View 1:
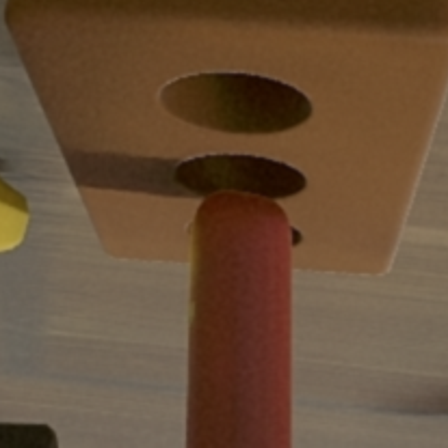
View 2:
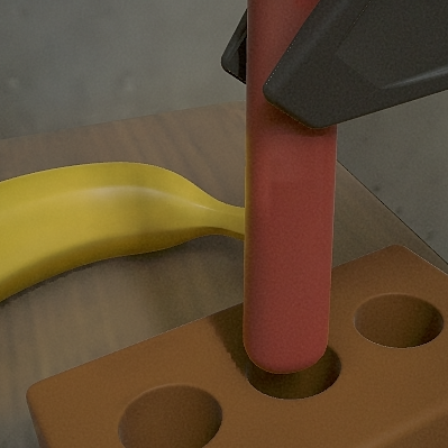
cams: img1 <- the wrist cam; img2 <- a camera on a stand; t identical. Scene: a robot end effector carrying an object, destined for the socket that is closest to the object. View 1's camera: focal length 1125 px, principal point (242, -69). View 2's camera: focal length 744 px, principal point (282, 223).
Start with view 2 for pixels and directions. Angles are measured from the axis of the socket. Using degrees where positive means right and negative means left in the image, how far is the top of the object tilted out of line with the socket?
2°

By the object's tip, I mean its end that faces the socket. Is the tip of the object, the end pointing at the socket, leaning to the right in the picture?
No

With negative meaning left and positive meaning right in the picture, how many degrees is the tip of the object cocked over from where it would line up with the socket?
-2°

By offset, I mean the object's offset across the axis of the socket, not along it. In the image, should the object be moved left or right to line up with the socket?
Right

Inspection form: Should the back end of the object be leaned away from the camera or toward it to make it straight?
The back end should be leaned 3° toward the camera.

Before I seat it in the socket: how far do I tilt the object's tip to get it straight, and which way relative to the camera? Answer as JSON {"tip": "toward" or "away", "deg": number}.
{"tip": "away", "deg": 3}

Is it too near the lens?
Yes
